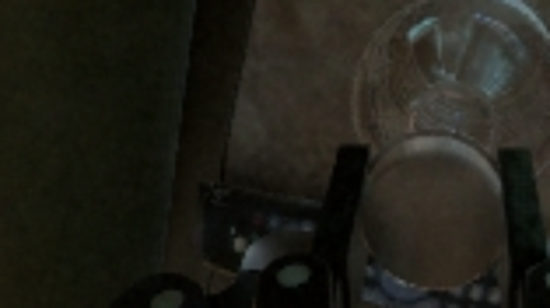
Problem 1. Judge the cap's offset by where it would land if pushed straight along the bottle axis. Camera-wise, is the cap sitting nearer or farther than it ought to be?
farther
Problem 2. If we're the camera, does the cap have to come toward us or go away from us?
toward us
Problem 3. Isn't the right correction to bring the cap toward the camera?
Yes
